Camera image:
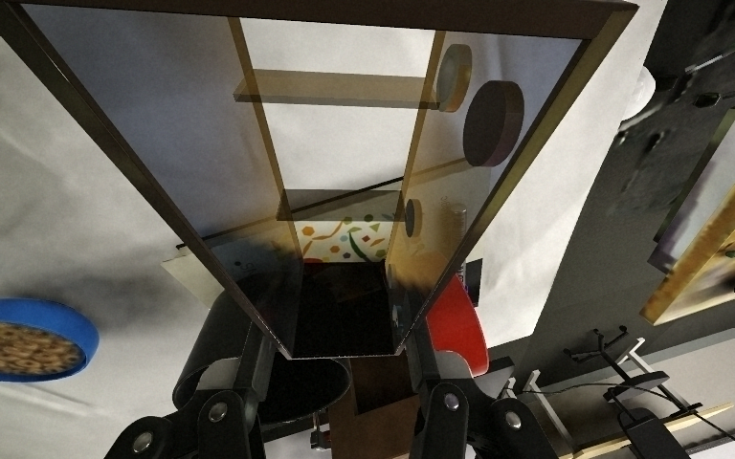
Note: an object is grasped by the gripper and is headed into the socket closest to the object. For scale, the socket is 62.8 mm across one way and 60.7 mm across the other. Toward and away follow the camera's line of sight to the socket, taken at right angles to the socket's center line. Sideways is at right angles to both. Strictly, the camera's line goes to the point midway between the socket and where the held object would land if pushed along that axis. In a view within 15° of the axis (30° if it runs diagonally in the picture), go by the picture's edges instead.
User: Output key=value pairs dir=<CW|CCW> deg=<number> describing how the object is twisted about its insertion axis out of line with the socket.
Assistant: dir=CW deg=10.9
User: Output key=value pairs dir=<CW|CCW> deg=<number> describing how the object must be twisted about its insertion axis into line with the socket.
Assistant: dir=CCW deg=10.9
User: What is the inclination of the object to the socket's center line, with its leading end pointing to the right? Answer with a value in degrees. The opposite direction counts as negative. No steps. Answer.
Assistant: -9.2
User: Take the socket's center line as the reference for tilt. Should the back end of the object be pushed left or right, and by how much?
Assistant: Left, 9.2°
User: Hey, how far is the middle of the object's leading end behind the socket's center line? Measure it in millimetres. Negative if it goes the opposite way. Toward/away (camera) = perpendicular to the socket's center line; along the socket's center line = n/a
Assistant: -12.7
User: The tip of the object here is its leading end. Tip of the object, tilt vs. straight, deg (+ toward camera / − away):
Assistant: -17.7°
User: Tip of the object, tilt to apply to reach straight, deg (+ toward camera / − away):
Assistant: 17.7°
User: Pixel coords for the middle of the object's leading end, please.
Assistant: [344, 305]
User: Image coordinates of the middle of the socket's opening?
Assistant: [379, 369]
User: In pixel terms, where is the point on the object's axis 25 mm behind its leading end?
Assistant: [344, 287]
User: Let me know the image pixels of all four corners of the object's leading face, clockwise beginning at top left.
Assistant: [300, 264], [388, 263], [399, 355], [287, 359]
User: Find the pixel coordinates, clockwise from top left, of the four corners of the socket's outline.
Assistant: [344, 350], [399, 331], [421, 393], [354, 416]
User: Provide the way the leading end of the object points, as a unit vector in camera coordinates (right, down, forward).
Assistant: [-0.06, 0.63, 0.78]
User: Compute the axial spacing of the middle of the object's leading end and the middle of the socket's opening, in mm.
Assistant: 131.6
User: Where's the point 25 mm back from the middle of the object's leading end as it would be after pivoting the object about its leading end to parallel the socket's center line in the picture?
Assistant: [332, 280]
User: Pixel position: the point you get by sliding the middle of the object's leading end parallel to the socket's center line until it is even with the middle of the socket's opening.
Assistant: [383, 383]
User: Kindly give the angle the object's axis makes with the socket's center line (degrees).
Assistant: 19.9
